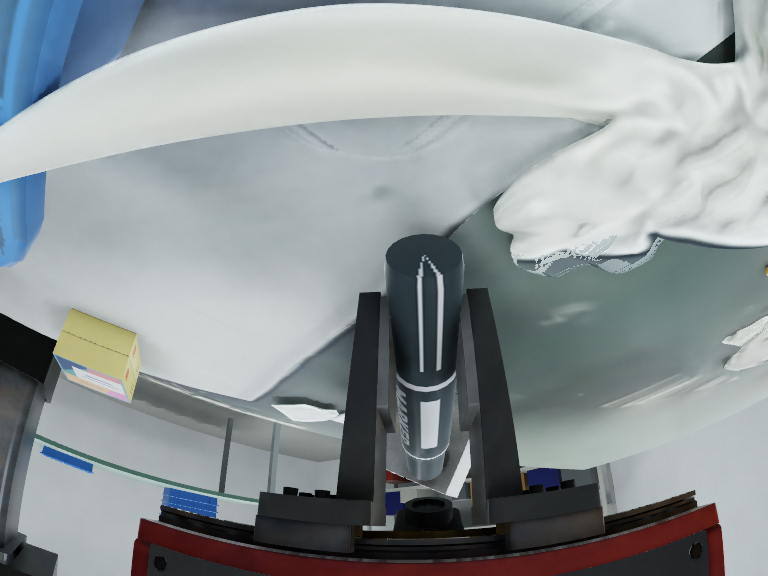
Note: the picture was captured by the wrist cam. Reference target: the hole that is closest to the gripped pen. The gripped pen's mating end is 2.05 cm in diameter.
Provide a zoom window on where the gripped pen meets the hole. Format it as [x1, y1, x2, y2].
[330, 380, 500, 550]
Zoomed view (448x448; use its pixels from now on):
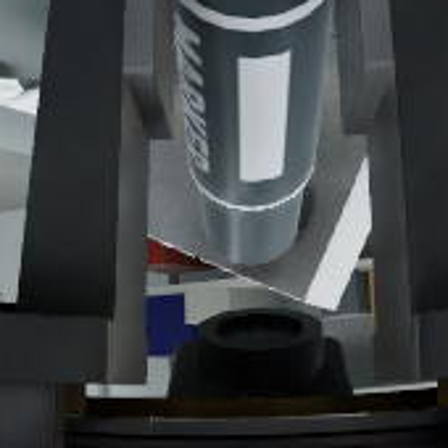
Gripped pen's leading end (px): (251, 222)
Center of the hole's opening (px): (261, 201)
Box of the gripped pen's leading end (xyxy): [203, 181, 298, 265]
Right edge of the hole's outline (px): (314, 196)
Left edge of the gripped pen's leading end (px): (203, 221)
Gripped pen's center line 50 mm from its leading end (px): (252, 111)
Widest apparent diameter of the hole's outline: 106 px
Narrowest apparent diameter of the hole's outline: 99 px
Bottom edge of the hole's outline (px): (263, 254)
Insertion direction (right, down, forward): [0.36, 0.56, 0.75]
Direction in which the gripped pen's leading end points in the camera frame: [0.09, 0.77, 0.64]

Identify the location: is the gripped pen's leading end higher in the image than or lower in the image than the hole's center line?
Lower

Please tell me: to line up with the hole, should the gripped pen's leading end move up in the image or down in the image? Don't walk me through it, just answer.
Up

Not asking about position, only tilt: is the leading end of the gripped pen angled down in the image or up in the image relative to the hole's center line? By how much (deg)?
Down, 14°

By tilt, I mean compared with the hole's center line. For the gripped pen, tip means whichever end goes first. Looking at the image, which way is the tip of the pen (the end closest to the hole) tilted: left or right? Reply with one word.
left

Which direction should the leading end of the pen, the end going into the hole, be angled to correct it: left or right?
right
